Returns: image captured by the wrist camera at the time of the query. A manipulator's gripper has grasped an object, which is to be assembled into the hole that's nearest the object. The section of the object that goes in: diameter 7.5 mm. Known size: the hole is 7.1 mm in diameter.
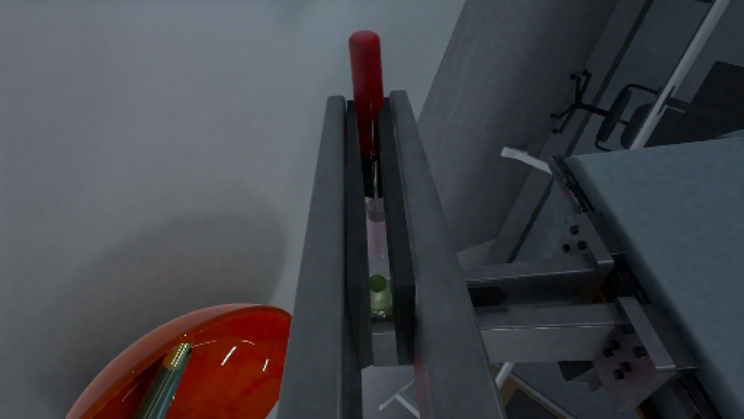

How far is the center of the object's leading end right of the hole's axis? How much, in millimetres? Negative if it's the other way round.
+2.2

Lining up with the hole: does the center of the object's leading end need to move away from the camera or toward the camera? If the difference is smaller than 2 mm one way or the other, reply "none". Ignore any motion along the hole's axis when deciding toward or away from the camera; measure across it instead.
none

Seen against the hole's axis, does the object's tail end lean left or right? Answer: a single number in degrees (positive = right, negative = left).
0

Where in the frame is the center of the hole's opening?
(376, 283)

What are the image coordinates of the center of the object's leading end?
(381, 255)

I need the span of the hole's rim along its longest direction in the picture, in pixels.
20 px

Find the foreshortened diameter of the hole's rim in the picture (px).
17 px

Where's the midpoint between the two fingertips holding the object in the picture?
(371, 145)

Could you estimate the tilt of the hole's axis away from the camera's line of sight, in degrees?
34°

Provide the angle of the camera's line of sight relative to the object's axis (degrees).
38°

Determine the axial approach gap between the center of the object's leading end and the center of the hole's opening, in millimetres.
14.8 mm

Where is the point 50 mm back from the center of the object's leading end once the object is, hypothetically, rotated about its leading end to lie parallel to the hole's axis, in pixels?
(372, 125)

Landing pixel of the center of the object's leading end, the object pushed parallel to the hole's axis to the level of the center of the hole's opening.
(383, 281)
